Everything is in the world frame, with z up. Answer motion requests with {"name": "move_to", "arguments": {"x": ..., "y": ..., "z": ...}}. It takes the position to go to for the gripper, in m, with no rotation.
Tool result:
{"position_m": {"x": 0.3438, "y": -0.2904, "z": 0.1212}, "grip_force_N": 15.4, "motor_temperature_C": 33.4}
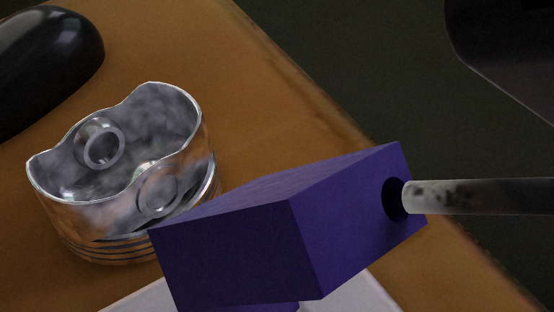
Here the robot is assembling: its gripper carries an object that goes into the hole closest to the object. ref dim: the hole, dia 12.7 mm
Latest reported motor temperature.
33.4 C
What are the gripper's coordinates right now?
{"x": 0.3438, "y": -0.2904, "z": 0.1212}
